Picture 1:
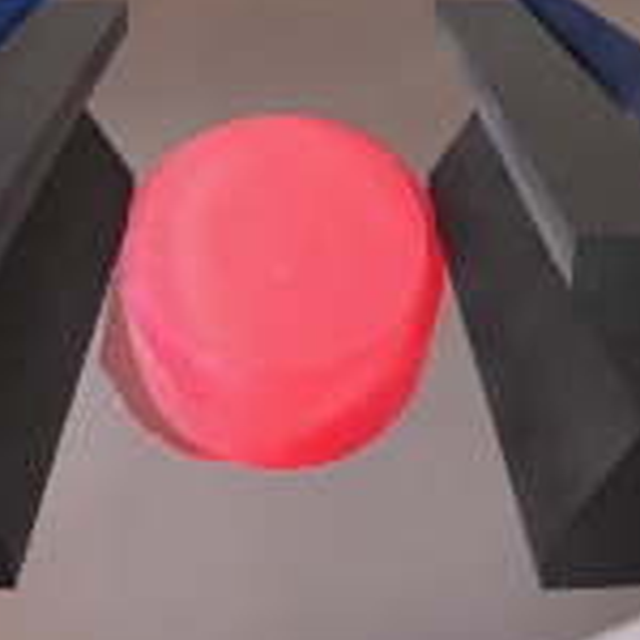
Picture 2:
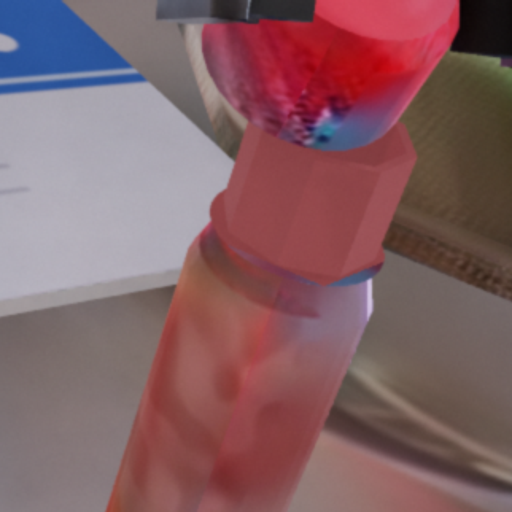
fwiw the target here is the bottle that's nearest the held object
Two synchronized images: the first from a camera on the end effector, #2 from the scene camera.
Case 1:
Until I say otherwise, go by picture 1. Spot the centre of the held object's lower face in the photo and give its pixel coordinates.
[281, 331]
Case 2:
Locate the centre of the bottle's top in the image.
[207, 336]
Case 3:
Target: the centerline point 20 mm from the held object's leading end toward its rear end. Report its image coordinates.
[281, 233]
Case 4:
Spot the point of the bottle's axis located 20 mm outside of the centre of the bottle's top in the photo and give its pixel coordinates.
[194, 325]
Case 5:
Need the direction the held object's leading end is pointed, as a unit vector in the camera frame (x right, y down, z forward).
[-0.01, 0.47, 0.88]
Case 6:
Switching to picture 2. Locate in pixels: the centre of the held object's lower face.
[303, 65]
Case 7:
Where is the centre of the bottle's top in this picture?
[336, 126]
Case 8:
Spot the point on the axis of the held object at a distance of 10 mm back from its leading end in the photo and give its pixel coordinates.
[332, 14]
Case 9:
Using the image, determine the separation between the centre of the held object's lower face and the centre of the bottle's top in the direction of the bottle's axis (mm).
8.5 mm
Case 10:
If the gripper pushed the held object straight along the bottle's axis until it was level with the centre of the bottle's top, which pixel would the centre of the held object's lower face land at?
[284, 119]
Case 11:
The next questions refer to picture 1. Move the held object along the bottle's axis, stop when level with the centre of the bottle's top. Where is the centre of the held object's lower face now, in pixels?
[281, 335]
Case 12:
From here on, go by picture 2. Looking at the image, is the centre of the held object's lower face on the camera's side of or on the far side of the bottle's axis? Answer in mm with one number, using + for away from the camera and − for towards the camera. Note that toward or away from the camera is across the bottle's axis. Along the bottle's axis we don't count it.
-3.4
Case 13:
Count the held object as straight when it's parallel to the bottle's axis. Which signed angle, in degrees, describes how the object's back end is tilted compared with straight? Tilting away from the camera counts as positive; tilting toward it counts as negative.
-20°
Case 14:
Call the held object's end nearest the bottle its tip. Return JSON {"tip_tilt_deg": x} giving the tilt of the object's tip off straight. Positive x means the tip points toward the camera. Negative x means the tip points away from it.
{"tip_tilt_deg": -20}
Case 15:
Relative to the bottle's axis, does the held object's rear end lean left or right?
Right
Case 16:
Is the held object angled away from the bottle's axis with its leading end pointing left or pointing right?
Left
